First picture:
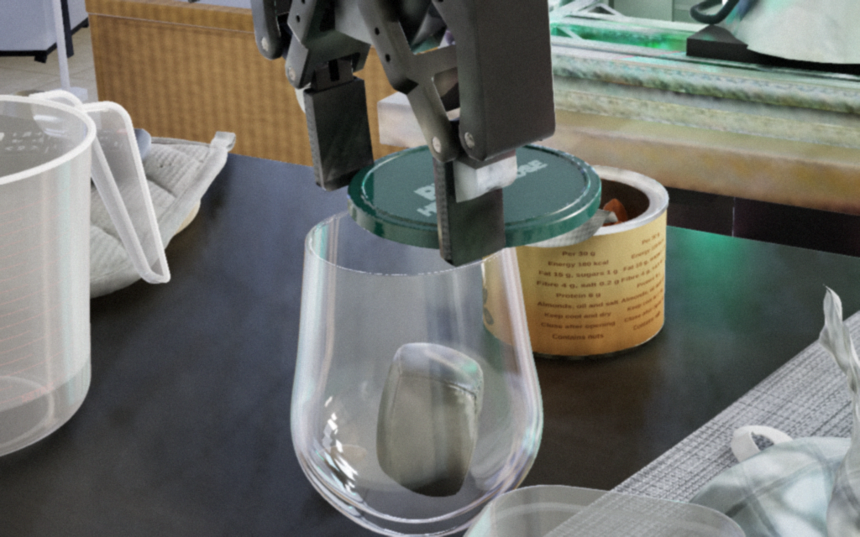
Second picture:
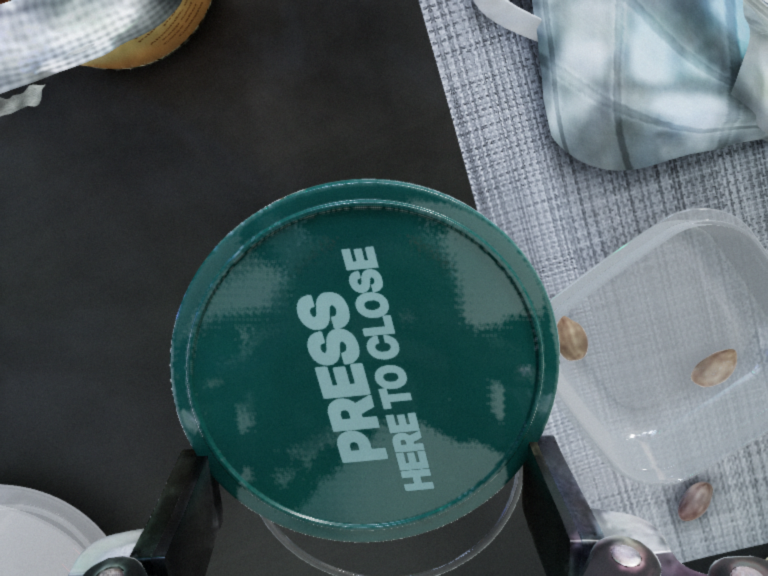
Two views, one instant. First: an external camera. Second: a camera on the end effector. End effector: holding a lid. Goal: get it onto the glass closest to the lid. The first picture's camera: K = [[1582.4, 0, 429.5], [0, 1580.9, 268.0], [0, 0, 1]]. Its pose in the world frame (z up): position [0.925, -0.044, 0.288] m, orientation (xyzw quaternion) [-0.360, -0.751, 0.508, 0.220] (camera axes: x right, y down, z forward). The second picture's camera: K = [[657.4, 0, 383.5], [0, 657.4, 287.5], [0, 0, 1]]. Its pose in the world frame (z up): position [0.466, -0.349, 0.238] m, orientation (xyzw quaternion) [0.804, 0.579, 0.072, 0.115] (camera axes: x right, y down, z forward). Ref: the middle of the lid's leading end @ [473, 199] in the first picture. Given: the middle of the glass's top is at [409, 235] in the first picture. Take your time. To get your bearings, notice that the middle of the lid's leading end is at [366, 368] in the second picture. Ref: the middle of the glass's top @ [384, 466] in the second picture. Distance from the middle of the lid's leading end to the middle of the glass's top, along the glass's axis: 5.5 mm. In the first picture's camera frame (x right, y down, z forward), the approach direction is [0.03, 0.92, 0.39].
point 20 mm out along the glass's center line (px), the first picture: [406, 180]
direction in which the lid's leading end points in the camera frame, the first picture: [0.04, 0.91, 0.42]
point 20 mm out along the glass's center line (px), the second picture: [382, 513]
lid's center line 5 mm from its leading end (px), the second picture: [365, 377]
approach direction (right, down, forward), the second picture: [0.02, -0.27, 0.96]
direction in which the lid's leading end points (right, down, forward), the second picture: [-0.02, -0.29, 0.96]
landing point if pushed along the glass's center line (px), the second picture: [367, 359]
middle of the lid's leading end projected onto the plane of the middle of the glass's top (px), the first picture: [474, 214]

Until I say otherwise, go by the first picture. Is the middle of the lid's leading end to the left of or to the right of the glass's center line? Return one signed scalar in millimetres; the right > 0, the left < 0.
22.7

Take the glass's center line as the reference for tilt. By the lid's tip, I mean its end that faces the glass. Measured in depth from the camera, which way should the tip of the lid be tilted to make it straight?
Toward the camera

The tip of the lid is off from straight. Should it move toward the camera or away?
toward

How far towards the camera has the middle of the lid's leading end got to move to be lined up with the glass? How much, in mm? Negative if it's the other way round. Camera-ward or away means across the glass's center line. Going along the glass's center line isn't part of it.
18.4

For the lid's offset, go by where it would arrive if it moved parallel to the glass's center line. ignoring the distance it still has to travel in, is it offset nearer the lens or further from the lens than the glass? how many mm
further from the lens, 18.4 mm

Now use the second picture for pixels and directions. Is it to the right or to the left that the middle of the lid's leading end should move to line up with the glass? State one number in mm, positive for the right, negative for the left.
5.8
